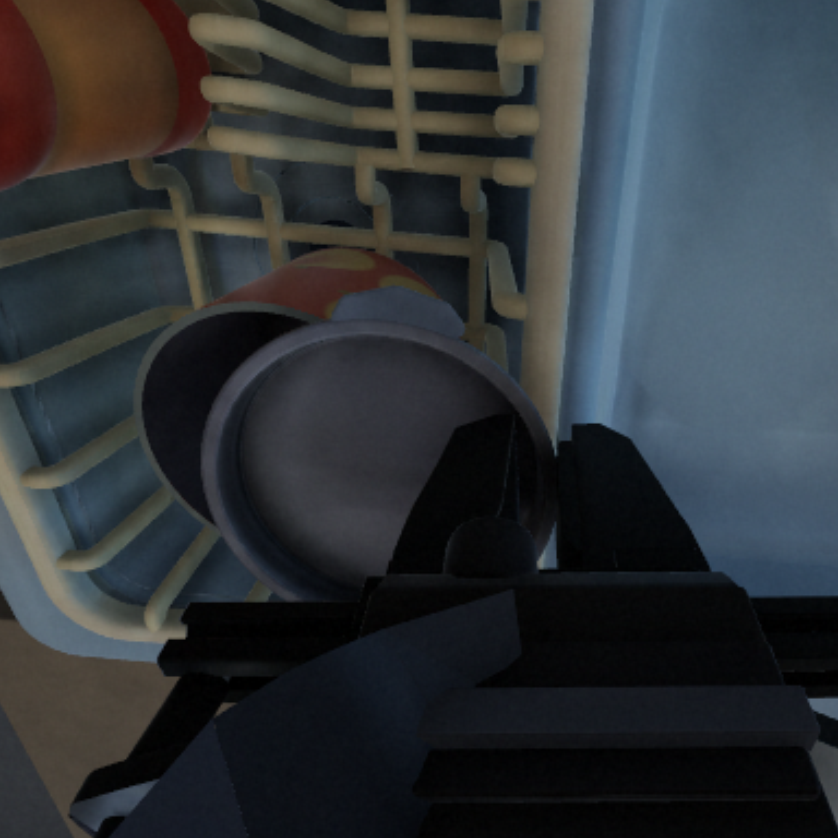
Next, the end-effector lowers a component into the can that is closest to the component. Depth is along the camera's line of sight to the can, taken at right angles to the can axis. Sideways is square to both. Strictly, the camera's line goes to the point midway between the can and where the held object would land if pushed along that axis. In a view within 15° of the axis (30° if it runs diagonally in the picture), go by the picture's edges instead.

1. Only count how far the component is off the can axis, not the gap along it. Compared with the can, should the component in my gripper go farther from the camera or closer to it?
It should go farther from the camera.
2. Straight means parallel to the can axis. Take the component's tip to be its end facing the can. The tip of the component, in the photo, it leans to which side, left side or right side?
left
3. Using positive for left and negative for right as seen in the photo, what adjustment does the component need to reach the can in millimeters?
+21 mm
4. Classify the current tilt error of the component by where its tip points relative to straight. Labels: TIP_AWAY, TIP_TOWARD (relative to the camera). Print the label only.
TIP_AWAY
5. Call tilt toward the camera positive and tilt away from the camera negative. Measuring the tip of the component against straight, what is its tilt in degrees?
-7°
